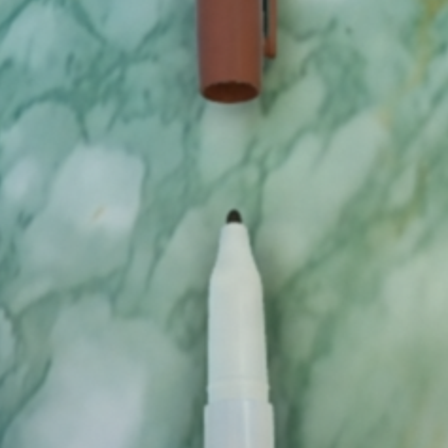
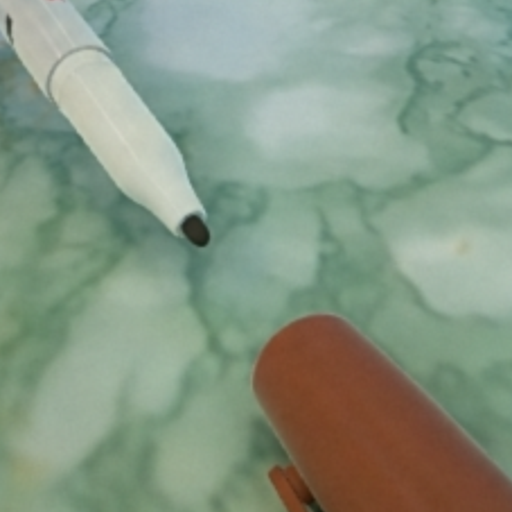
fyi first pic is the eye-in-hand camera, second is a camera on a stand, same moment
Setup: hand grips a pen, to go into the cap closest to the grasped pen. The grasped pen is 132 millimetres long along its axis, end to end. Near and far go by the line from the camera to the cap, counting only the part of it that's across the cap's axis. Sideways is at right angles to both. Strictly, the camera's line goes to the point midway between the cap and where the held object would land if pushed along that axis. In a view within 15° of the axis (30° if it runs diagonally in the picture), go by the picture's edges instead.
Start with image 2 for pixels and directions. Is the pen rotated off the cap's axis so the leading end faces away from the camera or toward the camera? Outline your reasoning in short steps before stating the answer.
Leading end at [205, 244]
30 mm back along its center line: [90, 90]
If it were straight, that would be at [116, 134]
The difference has a component of 54.6 px toward the camera
At about 6.89 px/mm, that's 54.6 / 6.89 = 7.9 mm
Its back end leans asin(7.9 / 30) = 15° that way, so its leading end points away from the camera
So: away
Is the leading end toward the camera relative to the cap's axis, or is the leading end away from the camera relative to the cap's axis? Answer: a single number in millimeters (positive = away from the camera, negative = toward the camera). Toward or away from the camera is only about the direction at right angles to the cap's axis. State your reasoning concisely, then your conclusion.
Image 2: leading end at [205, 244], cap at [304, 363]
Image 1: leading end at [233, 209], cap at [230, 92]
Let g be the gap along the axis, d the offset away from image 2's camera, and s the offset to the right in image 2
s ≈ -0.1 mm
In image 2 it looks 15.9 mm out along the axis: 0.75 g - 0.66 d = 15.9
In image 1 it looks 19.1 mm out along the axis: 0.92 g + 0.38 d - 0.05 s = 19.1
Solving: g = 20.9 mm, d = -0.3 mm
So: -0.3
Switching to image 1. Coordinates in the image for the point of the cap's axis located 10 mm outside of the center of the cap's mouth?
[231, 147]
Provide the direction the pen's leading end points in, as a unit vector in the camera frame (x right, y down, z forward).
[-0.02, -0.96, 0.27]
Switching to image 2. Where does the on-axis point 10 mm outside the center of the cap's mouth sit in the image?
[253, 301]
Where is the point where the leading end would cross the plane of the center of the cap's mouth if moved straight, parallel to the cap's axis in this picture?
[301, 362]
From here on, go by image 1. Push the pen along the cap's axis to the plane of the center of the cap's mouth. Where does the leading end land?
[231, 91]
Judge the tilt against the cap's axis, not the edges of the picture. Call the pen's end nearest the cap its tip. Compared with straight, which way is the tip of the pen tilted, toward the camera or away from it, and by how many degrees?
Away from the camera, 15°
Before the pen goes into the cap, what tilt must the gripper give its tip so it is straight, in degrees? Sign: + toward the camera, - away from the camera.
+15°
